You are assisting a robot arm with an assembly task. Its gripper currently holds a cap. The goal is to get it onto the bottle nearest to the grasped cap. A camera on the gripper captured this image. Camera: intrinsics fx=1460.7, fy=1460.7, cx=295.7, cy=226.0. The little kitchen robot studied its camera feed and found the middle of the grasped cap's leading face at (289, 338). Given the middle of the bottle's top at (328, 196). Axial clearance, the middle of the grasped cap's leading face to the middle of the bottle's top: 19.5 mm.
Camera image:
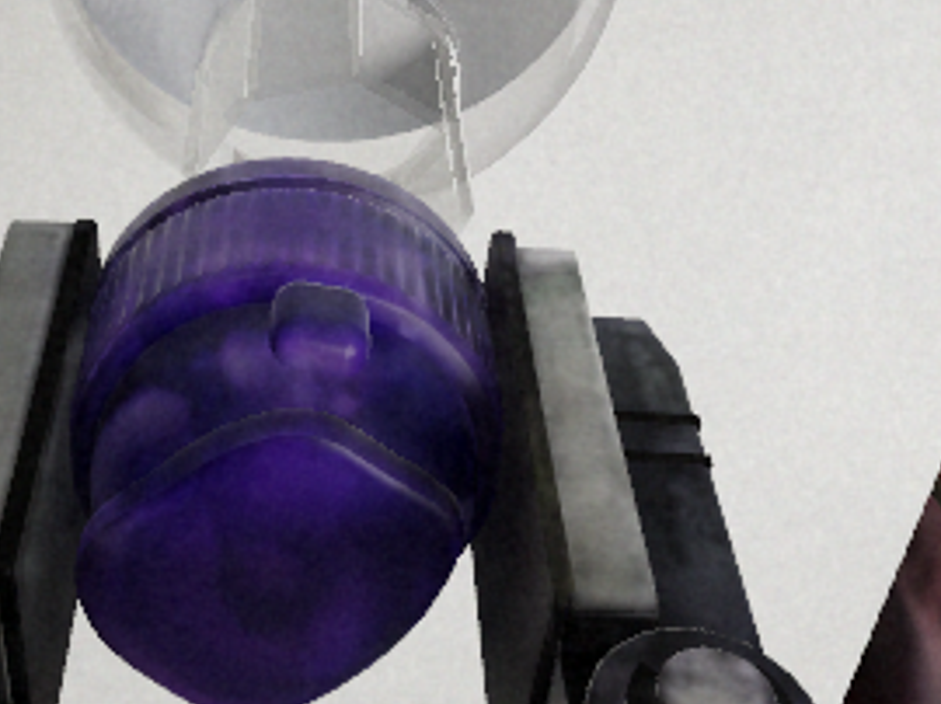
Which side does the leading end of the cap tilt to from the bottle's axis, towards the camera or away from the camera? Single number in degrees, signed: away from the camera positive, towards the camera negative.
8
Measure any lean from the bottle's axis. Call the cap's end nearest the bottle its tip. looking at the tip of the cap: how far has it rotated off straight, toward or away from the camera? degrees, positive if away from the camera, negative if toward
+8°
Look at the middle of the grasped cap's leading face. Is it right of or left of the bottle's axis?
Left
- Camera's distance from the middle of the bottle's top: 13.2 cm
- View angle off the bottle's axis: 35°
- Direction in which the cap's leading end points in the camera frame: [0.02, -0.48, 0.88]
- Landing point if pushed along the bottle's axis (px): (294, 198)
